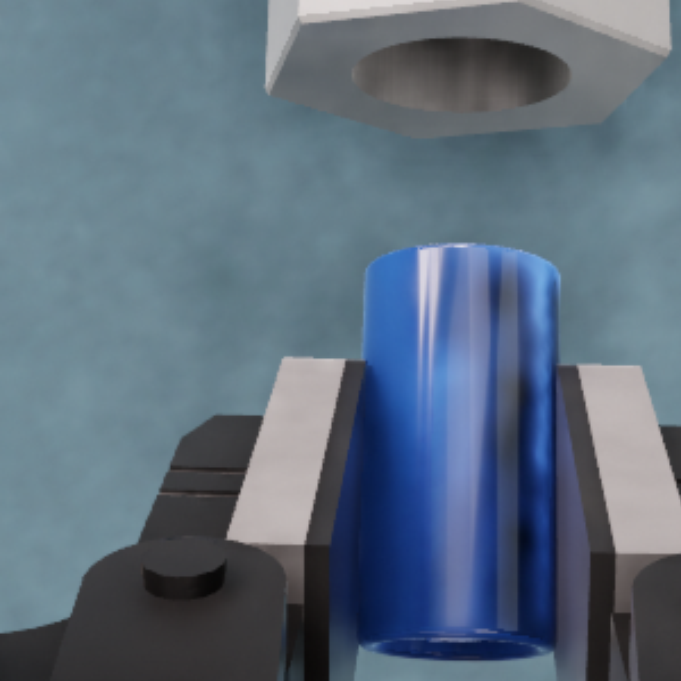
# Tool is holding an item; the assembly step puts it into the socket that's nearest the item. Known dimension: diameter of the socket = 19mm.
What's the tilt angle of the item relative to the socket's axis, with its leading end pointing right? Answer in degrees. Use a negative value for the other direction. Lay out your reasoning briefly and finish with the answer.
Leading end at (462, 273)
30 mm back along its center line: (456, 647)
If it were straight, that would be at (461, 649)
The difference has a component of 4.2 px left
At about 12.93 px/mm, that's 4.2 / 12.93 = 0.3 mm
Its back end leans asin(0.3 / 30) = 1° that way, so its leading end points right
Final answer: 1
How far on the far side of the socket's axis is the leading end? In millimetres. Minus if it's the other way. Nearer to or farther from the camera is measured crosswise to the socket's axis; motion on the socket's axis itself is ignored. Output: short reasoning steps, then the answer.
Leading end at (462, 273), socket at (461, 76)
Gap along the axis ≈ 17.2 mm
Pushed straight in, it lands at (462, 79)
Its miss has a component of 2.1 px to the far side
Scale that way ≈ 3.94 px/mm
Offset = 2.1 / 3.94 = 0.5 mm
Final answer: 0.5
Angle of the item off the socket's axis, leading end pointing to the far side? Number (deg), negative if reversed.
4
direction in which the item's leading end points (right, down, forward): [0.02, -0.91, 0.41]
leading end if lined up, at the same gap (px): (460, 271)
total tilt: 4°
